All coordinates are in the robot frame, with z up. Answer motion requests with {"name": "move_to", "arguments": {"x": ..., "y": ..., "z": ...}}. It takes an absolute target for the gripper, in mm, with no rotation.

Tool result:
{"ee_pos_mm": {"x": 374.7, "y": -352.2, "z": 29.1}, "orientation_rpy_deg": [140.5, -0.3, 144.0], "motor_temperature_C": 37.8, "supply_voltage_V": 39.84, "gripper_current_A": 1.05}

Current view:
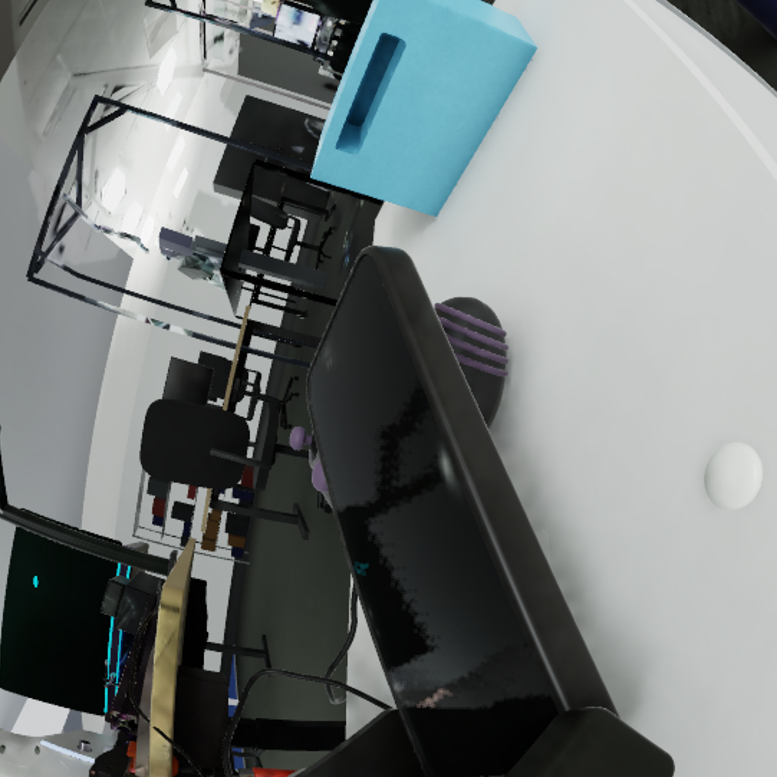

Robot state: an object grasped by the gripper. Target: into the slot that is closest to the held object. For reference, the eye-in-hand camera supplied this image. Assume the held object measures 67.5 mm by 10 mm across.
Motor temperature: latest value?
37.8 C

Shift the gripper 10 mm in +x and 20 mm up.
{"name": "move_to", "arguments": {"x": 384.7, "y": -352.2, "z": 49.1}}
